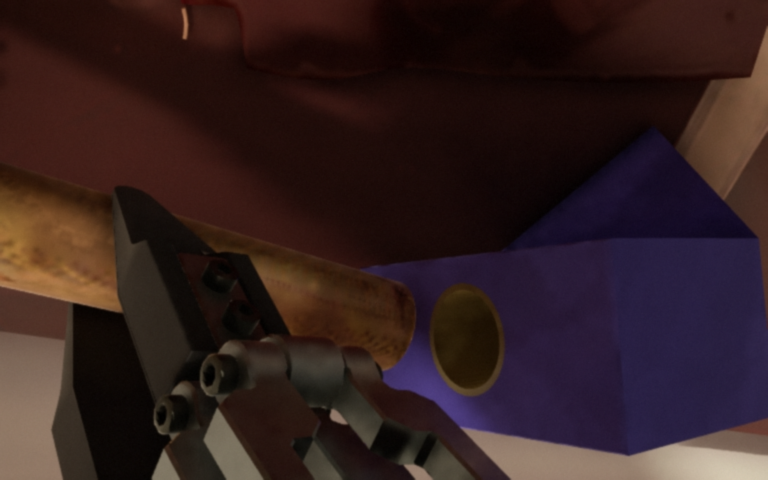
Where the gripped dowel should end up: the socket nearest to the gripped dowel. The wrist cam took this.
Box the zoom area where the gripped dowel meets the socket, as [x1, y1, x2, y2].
[200, 150, 530, 480]
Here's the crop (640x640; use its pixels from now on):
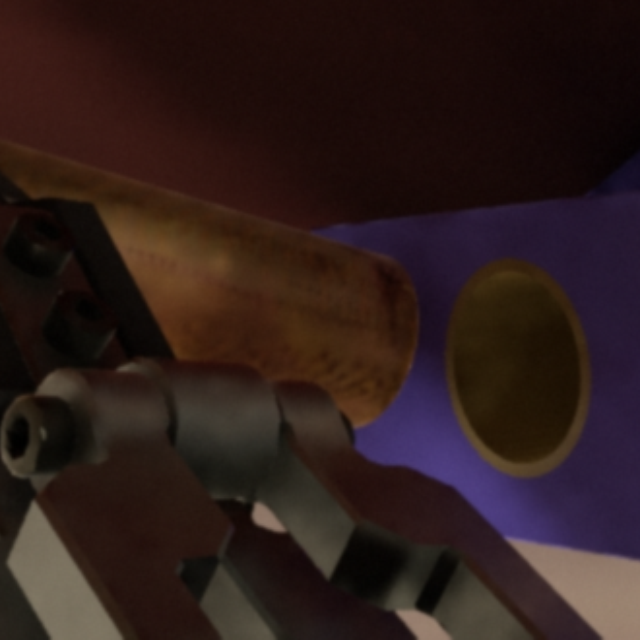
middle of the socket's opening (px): (513, 367)
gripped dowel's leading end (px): (370, 341)
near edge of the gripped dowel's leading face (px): (422, 335)
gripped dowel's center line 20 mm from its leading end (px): (242, 308)
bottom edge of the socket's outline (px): (523, 464)
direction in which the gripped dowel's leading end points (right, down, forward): [0.81, 0.27, 0.51]
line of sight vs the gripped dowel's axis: 57°

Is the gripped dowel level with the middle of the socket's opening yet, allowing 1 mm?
no
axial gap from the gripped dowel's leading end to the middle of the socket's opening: 12.7 mm
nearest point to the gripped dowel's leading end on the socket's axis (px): (437, 375)
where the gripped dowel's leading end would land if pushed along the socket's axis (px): (444, 335)
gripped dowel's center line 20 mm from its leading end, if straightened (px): (241, 352)

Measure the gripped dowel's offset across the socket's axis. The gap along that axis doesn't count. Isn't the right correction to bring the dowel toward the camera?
Yes

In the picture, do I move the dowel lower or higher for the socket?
Move it lower in the picture.

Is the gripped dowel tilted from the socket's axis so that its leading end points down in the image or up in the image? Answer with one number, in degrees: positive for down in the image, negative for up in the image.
16

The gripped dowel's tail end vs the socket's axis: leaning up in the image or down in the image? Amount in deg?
up, 16°
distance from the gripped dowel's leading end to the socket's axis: 14.7 mm
